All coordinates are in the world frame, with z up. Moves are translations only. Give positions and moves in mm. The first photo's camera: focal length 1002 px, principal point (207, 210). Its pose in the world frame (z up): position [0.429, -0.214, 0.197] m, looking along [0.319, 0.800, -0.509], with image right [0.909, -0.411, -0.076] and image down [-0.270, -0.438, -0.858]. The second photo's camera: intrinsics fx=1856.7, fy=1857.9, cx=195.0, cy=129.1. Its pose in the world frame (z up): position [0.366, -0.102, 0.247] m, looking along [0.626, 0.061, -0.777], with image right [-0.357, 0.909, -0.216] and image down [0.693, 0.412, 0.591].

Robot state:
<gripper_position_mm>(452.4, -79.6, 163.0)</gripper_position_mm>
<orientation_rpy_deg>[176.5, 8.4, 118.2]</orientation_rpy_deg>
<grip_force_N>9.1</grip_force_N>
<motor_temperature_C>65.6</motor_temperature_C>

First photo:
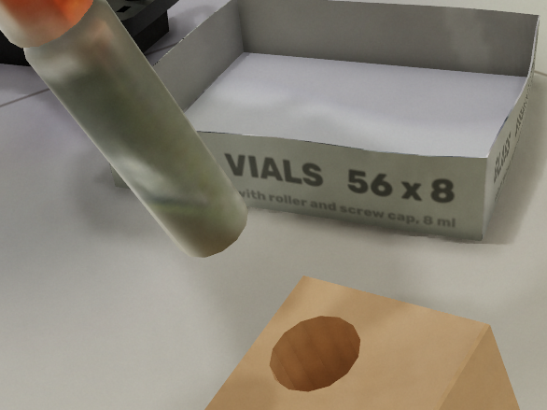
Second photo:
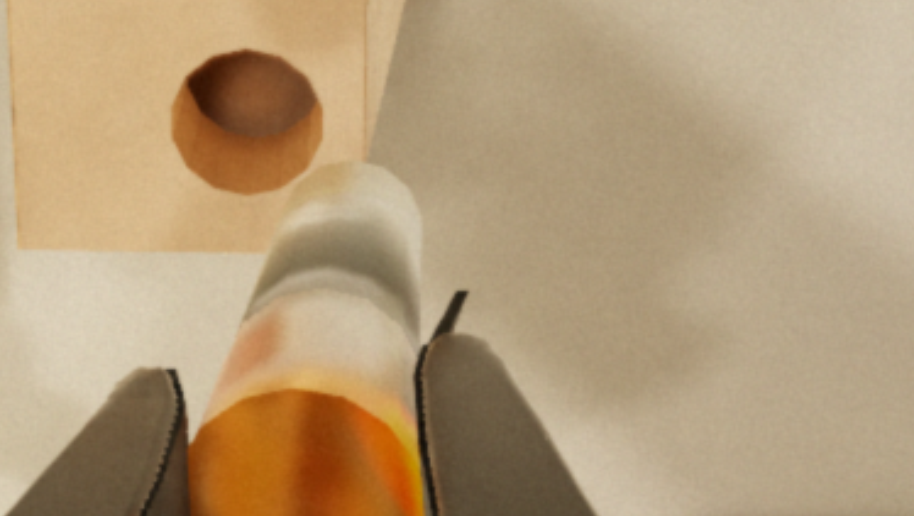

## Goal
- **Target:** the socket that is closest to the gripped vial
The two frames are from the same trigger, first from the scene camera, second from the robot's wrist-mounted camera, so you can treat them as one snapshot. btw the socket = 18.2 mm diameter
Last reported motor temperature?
65.6 C
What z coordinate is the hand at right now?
163.0 mm
